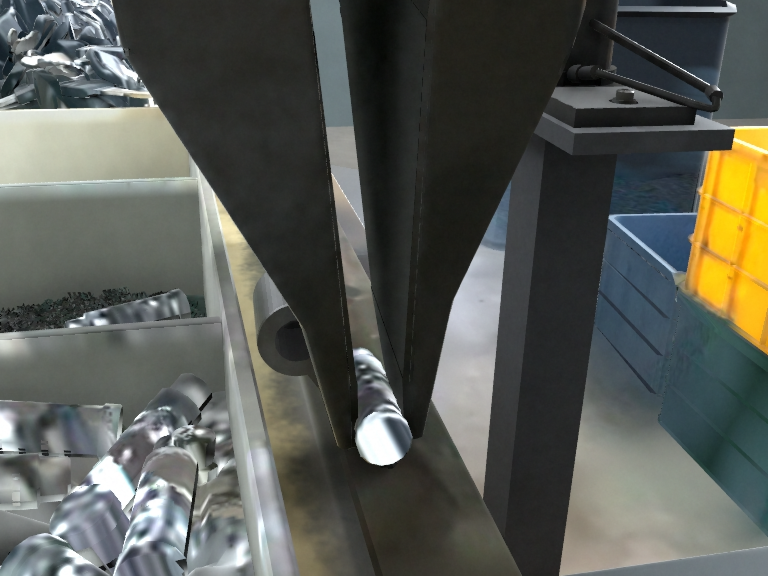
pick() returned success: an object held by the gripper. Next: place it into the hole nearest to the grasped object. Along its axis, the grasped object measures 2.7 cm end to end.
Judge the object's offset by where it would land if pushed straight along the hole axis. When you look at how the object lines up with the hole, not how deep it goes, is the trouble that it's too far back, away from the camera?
Yes

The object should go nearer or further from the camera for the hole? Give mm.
Nearer, 4.9 mm.

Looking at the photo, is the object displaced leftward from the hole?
No

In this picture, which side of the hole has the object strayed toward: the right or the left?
It has strayed toward the right.
